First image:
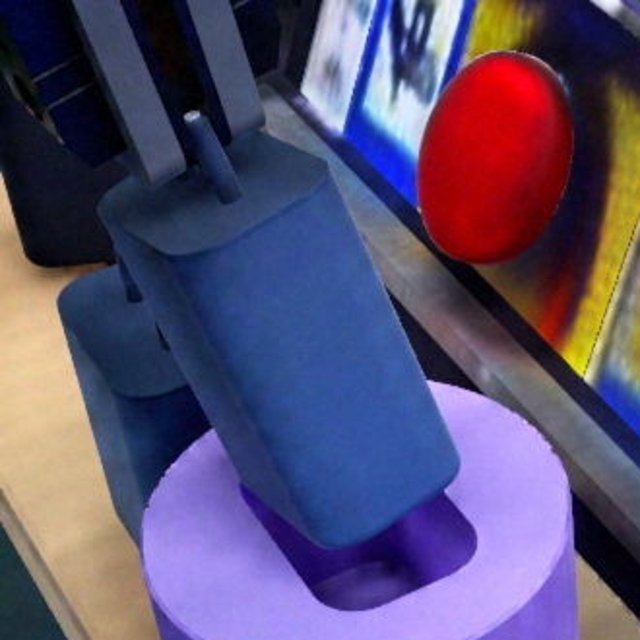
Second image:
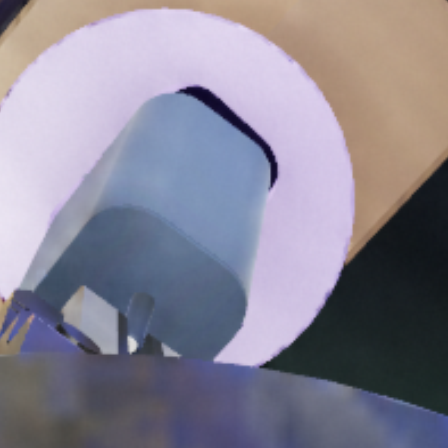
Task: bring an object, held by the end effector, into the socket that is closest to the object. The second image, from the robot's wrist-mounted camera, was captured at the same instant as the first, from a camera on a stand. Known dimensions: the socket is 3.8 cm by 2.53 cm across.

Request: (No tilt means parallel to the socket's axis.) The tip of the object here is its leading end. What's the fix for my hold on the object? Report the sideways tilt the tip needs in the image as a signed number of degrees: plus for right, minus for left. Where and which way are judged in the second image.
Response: -3°

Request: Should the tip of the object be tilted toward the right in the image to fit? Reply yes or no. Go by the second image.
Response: no

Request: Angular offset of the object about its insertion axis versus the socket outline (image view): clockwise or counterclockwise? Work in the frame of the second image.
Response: counterclockwise

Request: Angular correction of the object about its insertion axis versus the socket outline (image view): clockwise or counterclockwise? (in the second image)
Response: clockwise

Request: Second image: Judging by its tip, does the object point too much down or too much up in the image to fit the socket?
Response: up

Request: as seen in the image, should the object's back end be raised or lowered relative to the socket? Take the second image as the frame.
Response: it should be raised.
